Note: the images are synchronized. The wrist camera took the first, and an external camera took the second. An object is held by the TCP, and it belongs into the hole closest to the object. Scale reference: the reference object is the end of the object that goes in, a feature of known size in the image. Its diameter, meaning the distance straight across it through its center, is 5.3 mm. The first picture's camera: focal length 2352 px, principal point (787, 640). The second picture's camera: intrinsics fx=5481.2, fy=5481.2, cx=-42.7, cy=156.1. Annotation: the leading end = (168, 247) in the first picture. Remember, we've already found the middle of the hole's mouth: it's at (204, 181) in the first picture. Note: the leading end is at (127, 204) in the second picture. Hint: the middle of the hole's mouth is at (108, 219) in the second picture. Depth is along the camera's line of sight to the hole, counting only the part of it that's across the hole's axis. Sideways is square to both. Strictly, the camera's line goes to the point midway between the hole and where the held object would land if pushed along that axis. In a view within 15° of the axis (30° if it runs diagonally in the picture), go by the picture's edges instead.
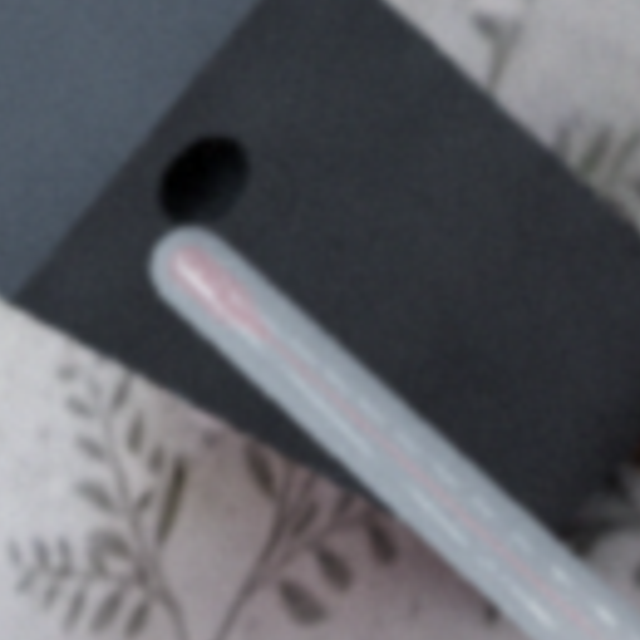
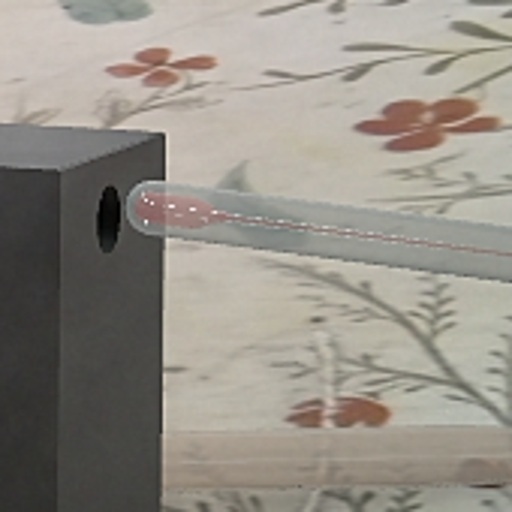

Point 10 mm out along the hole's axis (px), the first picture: (288, 262)
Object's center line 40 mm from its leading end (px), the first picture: (574, 615)
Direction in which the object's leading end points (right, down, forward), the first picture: [-0.70, -0.60, 0.39]
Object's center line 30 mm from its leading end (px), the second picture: (427, 244)
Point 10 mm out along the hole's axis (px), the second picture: (206, 225)
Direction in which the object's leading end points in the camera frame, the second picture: [-0.94, -0.12, 0.32]
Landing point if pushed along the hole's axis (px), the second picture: (93, 202)
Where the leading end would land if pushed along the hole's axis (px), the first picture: (141, 219)

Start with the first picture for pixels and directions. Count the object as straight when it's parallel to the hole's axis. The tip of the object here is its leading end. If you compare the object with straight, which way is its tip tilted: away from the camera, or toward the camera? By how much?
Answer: Toward the camera, 4 degrees

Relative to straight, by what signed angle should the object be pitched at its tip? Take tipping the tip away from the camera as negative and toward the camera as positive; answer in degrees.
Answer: -4°

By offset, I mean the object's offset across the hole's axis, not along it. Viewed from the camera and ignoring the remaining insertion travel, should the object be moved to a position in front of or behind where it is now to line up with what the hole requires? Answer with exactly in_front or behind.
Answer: behind

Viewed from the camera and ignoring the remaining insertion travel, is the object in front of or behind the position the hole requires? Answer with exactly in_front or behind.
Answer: in_front

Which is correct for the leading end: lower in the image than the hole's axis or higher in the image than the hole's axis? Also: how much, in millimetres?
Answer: Lower, 5 mm

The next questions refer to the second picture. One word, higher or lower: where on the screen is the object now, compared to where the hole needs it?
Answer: higher

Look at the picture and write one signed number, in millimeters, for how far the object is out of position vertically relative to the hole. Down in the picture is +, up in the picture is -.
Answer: -2 mm

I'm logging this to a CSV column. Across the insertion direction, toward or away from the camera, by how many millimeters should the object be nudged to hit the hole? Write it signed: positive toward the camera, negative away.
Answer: -5

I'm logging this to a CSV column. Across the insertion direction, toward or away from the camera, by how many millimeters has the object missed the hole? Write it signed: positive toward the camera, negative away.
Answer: 5
